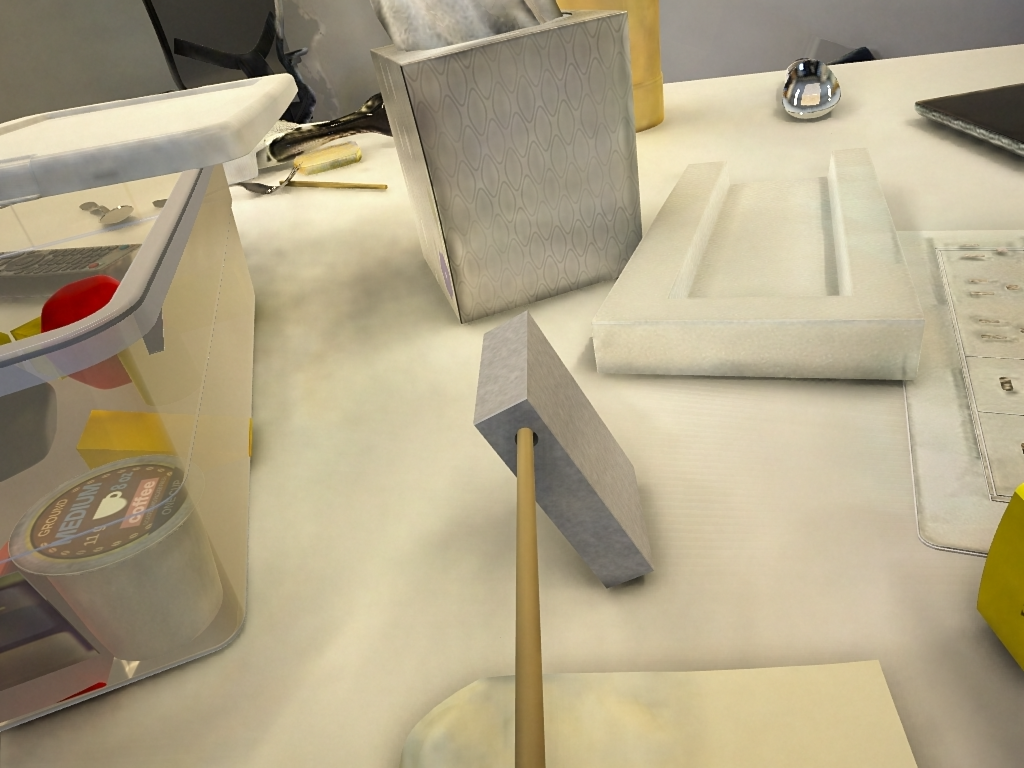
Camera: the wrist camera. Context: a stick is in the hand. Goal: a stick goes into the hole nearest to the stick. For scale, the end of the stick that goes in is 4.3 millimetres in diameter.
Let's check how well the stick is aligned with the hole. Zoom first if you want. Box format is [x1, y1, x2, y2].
[470, 380, 600, 510]
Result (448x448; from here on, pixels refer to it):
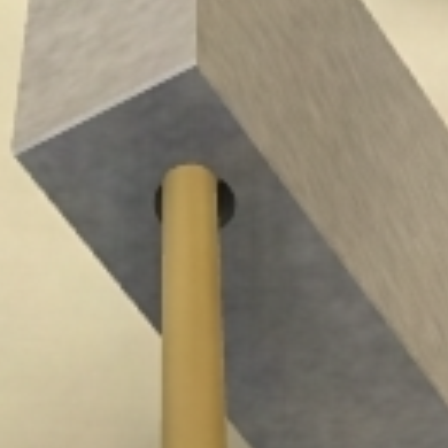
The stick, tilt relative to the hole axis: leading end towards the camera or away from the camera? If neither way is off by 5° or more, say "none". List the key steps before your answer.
Leading end at [189, 180]
10 mm back along its center line: [191, 289]
If it were straight, that would be at [188, 271]
The difference has a component of 19.0 px away from the camera
At about 11.47 px/mm, that's 19.0 / 11.47 = 1.7 mm
Its rear end leans asin(1.7 / 10) = 10° that way, so its leading end points towards the camera
So: towards
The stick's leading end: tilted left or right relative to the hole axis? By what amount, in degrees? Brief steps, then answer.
Leading end at [189, 180]
10 mm back along its center line: [191, 289]
If it were straight, that would be at [188, 271]
The difference has a component of 2.7 px right
At about 14.89 px/mm, that's 2.7 / 14.89 = 0.2 mm
Its rear end leans asin(0.2 / 10) = 1° that way, so its leading end points left
So: left, 1°
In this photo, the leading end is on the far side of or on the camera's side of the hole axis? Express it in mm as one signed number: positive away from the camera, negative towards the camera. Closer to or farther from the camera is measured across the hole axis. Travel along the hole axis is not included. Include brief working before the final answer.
Leading end at [189, 180], hole at [194, 204]
Gap along the axis ≈ 3.0 mm
Pushed straight in, it lands at [189, 155]
Its miss has a component of 48.9 px towards the camera
Scale that way ≈ 11.01 px/mm
Offset = 48.9 / 11.01 = 4.4 mm
So: -4.4
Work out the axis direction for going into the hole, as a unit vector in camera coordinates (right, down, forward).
[0.02, -0.55, 0.83]
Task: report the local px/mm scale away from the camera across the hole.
10.8
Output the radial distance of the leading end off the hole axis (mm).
4.5 mm
